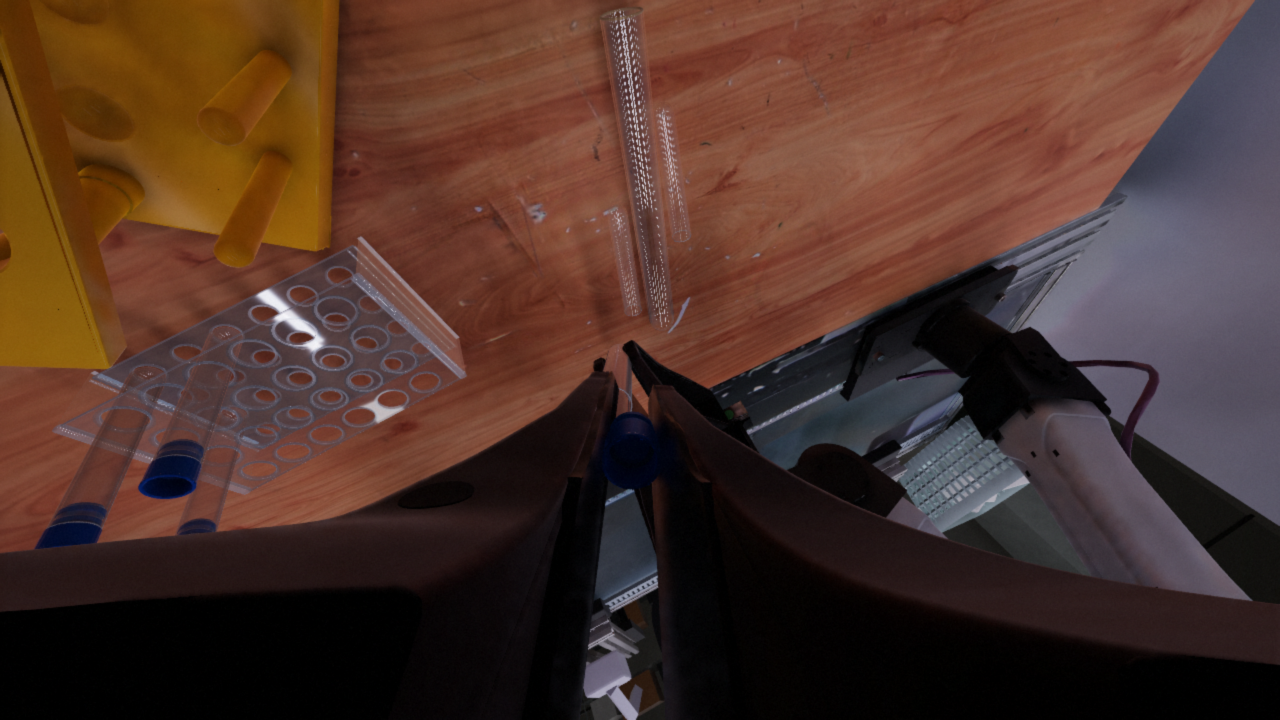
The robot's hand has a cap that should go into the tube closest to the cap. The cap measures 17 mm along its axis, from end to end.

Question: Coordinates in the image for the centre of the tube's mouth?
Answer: (612, 405)

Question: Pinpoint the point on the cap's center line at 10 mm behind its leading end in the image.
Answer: (631, 448)

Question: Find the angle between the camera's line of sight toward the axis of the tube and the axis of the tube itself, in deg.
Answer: 19.7

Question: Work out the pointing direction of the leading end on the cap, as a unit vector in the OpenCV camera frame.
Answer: [-0.02, -0.24, 0.97]

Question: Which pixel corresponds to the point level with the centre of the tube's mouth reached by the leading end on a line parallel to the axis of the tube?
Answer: (631, 397)

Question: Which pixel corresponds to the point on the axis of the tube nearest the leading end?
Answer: (608, 439)

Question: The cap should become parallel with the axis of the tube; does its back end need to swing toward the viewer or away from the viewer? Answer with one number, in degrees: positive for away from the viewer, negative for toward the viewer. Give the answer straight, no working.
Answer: -0.8

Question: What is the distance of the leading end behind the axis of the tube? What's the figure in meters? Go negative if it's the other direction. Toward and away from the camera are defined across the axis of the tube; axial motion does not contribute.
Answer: -0.0030

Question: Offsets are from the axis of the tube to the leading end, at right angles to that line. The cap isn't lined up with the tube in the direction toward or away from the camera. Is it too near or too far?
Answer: Too near
